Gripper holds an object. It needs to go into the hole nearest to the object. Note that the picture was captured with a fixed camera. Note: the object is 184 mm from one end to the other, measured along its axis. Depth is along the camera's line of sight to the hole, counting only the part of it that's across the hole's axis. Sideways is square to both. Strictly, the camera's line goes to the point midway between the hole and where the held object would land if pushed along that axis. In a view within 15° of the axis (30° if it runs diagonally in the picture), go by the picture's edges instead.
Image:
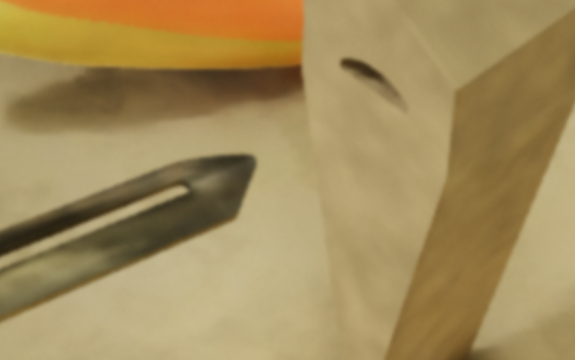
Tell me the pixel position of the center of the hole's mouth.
[374, 80]
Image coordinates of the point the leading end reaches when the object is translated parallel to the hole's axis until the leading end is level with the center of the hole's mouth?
[372, 81]
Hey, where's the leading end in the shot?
[254, 159]
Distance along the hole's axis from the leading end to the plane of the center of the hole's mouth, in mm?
17.5 mm
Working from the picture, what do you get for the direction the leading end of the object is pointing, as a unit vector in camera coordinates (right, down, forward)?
[0.69, -0.25, 0.67]
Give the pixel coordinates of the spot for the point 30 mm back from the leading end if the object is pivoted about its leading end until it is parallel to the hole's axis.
[17, 316]
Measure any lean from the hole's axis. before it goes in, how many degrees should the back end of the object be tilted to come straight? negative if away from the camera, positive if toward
-10°
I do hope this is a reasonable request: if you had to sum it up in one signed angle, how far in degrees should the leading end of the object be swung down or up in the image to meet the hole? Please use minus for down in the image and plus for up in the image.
+8°
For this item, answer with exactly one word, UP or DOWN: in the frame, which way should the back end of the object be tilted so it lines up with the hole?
DOWN
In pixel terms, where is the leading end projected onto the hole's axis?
[255, 158]
